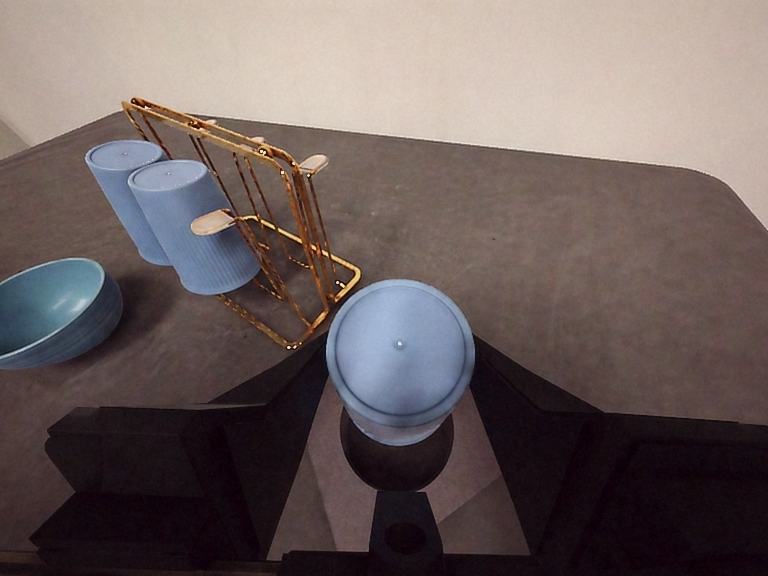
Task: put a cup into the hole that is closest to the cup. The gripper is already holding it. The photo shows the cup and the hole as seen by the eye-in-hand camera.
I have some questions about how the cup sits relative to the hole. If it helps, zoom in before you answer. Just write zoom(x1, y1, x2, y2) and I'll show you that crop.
zoom(210, 220, 550, 560)
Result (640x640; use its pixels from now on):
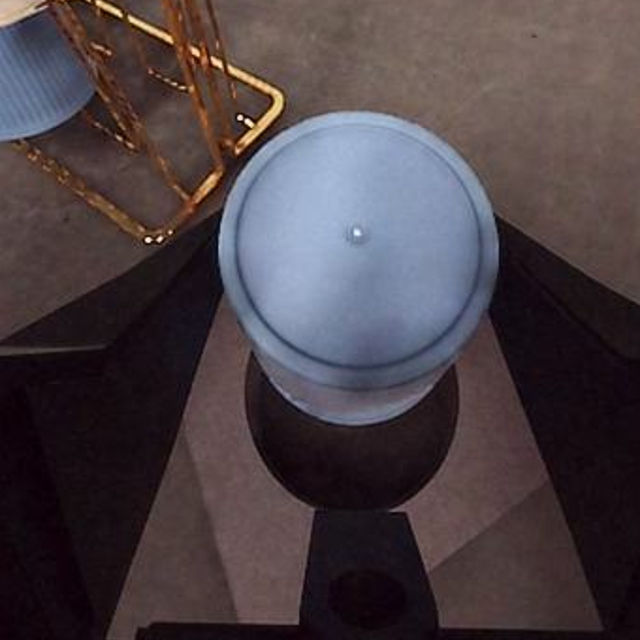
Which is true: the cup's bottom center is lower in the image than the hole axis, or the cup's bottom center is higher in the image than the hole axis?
higher
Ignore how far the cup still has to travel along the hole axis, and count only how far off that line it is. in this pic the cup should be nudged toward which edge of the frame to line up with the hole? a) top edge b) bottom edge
b
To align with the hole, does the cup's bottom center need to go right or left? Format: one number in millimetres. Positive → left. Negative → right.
+0.9
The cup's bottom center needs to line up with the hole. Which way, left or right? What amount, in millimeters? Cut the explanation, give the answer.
left, 0.9 mm
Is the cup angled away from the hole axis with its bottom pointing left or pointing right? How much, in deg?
right, 1 deg
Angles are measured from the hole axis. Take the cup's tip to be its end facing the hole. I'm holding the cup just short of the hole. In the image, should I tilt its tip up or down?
Down
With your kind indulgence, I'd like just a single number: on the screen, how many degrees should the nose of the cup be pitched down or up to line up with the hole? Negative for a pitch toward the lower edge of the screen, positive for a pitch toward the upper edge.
-10°
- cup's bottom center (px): (351, 302)
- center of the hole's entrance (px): (350, 379)
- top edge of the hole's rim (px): (348, 275)
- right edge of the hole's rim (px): (457, 379)
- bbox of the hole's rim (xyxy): [245, 275, 458, 516]
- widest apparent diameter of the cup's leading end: 223 px
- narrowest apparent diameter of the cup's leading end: 208 px
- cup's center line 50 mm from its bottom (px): (353, 281)
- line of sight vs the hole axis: 10 deg
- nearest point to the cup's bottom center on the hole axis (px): (351, 371)
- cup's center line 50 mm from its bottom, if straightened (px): (355, 252)
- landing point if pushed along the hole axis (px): (351, 314)
